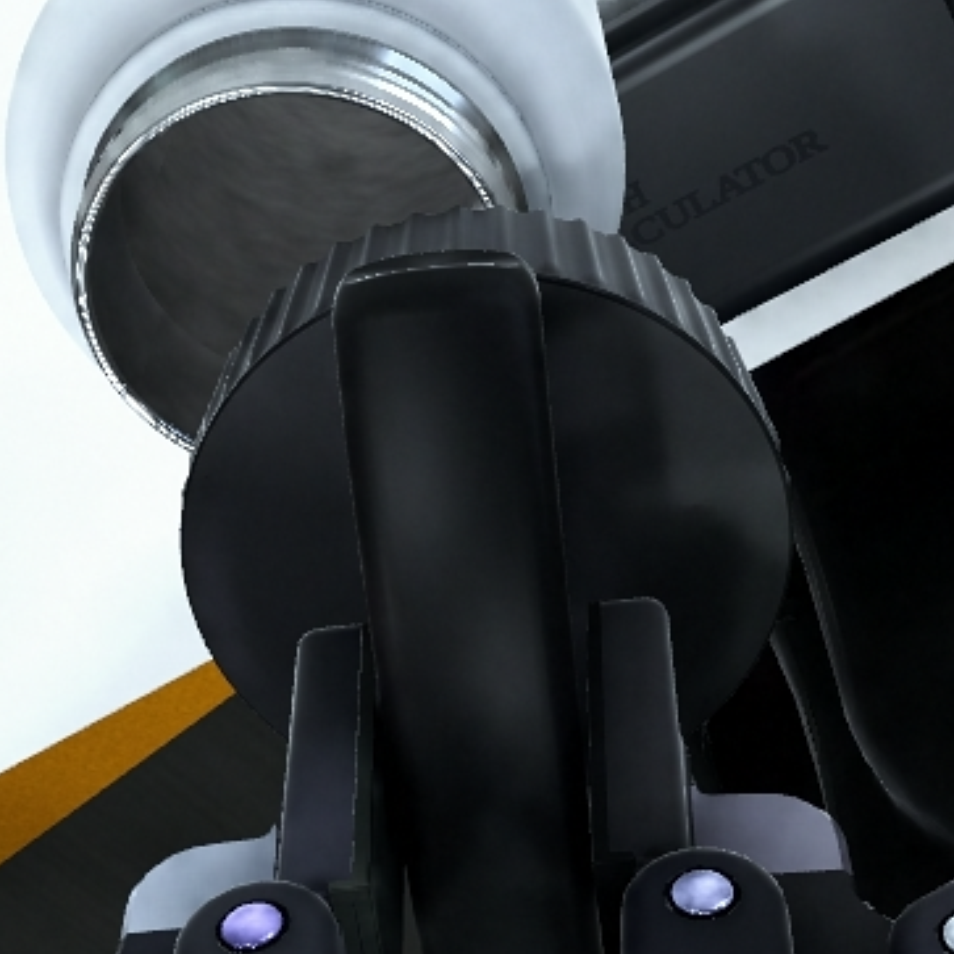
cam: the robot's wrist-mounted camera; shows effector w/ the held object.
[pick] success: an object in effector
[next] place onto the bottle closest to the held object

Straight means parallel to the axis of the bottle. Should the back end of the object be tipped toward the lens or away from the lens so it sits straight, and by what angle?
Away from the lens, 4.3°
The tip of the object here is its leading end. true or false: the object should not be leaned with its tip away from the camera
true
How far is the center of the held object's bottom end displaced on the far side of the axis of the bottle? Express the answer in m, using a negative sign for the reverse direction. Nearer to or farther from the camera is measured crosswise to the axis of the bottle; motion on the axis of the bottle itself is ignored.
0.0113
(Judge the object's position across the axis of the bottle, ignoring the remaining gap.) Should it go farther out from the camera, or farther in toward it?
Farther in toward the camera, 11.3 mm.
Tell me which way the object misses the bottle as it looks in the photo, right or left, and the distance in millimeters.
Right, 24.6 millimeters
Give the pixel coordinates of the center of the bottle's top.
(298, 296)
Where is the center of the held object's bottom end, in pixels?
(484, 467)
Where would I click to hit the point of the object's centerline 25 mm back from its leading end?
(487, 572)
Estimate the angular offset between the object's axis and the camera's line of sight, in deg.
27.7
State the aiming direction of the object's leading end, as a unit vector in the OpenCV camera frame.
[-0.01, -0.46, 0.89]
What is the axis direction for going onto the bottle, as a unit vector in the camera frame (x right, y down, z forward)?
[-0.02, -0.52, 0.85]
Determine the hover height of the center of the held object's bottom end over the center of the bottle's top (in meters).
0.0205
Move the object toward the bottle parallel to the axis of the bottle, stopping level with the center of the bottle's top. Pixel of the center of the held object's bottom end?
(482, 385)
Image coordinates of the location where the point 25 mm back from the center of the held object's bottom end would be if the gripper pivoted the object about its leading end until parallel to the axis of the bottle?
(488, 587)
